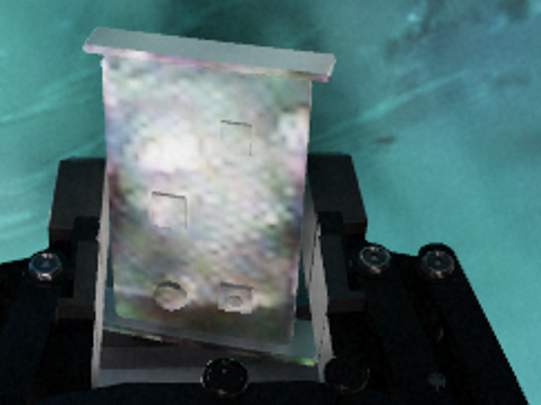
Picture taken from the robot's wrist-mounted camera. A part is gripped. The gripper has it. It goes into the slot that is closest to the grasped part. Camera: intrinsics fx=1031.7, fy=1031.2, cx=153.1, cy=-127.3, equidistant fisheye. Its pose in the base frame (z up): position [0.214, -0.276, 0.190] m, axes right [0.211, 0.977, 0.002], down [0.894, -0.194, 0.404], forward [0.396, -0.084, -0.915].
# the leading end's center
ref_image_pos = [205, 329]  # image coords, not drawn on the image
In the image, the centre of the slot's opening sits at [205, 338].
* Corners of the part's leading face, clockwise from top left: [102, 290], [325, 328], [316, 368], [84, 327]
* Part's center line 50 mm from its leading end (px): [207, 118]
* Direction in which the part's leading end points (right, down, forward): [0.02, 0.94, 0.34]
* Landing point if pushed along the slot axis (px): [205, 338]
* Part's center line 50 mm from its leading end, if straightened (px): [201, 130]
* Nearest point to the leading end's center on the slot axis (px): [205, 330]

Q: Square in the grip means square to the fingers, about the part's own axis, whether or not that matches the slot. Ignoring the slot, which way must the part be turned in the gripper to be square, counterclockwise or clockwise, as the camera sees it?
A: It must be turned counterclockwise in the gripper.

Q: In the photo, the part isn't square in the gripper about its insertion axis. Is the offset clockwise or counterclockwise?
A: Clockwise

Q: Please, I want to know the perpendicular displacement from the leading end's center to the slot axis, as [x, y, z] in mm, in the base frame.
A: [0.0, 0.1, 0.1]

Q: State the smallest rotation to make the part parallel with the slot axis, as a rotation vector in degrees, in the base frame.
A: [1, 4, 1]

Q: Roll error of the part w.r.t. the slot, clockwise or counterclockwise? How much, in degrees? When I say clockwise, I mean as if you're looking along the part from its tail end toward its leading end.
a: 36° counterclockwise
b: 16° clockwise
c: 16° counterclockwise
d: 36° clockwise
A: b

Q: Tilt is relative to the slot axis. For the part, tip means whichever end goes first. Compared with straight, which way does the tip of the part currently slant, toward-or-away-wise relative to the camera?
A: Toward the camera

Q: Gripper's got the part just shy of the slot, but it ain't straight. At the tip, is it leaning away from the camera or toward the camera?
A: Toward
